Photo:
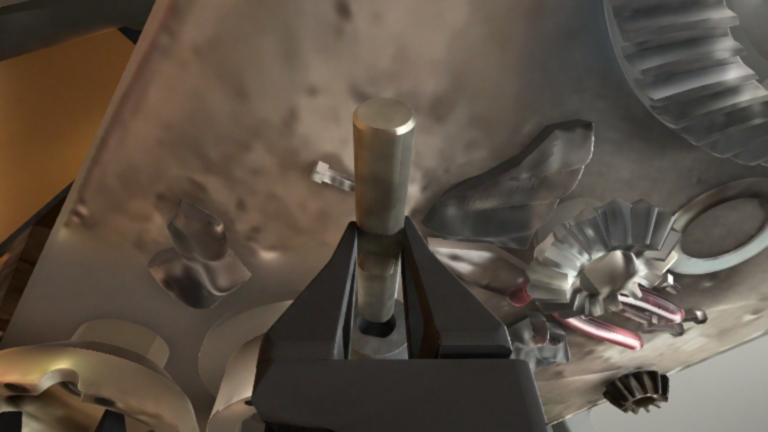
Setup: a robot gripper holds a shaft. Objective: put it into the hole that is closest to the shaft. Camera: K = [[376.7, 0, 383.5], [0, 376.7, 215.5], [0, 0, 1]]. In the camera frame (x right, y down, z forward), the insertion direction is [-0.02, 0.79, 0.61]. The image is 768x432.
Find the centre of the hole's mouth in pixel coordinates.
(376, 322)

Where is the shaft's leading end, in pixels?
(376, 308)

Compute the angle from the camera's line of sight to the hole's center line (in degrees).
37

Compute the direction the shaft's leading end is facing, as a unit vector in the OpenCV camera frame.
[-0.04, 0.65, 0.76]

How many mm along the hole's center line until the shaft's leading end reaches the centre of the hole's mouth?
10 mm

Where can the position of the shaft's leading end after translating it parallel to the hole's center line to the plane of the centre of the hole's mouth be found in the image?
(375, 319)

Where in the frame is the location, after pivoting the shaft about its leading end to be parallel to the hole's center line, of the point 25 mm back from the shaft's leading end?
(376, 278)

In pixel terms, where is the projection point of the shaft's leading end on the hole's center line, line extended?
(376, 311)

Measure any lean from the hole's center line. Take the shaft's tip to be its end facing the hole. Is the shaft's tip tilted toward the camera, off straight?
No.

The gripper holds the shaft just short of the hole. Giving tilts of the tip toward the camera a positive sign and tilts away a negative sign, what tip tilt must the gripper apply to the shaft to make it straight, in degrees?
+12°

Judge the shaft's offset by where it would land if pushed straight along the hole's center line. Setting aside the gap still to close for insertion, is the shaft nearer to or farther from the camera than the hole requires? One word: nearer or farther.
farther

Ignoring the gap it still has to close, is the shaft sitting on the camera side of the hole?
No
